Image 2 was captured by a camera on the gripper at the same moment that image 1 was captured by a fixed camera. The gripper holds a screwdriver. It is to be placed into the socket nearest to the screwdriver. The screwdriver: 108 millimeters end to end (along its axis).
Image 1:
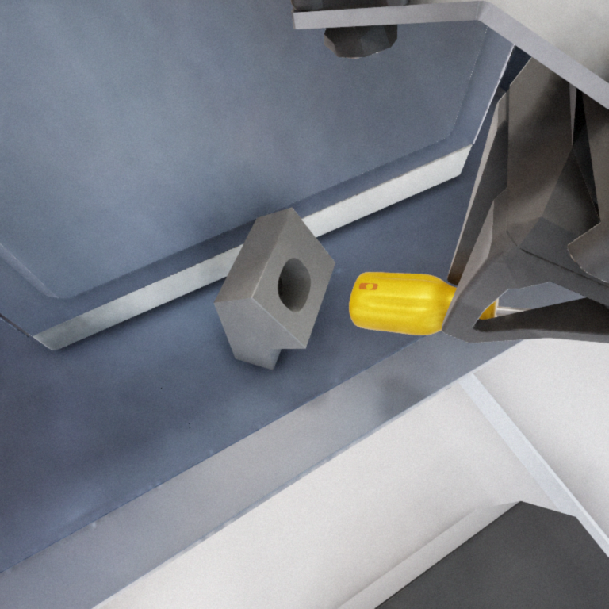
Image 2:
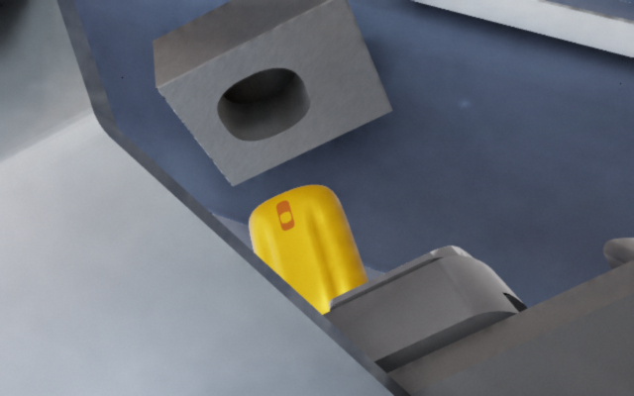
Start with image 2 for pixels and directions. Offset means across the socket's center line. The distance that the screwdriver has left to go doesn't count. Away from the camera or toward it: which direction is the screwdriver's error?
Away from the camera.
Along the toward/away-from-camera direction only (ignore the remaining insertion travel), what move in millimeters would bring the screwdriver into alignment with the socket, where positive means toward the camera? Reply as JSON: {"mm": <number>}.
{"mm": 14.0}
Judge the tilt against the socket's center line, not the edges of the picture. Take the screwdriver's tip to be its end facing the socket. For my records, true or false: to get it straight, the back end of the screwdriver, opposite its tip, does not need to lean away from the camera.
True
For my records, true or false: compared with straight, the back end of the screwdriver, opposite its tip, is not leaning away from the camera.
False
